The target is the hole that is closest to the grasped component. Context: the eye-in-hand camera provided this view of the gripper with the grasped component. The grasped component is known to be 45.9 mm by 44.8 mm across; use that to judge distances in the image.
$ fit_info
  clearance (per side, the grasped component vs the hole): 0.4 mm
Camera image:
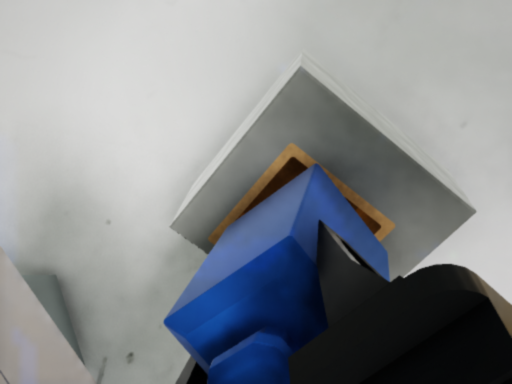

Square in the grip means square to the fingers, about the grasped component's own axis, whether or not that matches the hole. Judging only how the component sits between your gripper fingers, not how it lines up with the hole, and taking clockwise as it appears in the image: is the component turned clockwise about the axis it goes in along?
Yes
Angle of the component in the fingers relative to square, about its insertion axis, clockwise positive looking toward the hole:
+7°
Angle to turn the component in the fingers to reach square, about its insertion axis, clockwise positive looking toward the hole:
-7°
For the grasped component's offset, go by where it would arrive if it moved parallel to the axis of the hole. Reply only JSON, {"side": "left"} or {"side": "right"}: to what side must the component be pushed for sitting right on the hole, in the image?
{"side": "left"}
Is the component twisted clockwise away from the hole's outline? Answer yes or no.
Yes
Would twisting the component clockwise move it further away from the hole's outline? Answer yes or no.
Yes
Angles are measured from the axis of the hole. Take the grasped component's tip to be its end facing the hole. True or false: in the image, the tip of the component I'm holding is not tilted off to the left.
True
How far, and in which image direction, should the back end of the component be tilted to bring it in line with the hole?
6° to the right
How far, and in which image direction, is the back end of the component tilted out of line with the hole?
6° to the left
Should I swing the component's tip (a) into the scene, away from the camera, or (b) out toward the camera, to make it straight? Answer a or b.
b
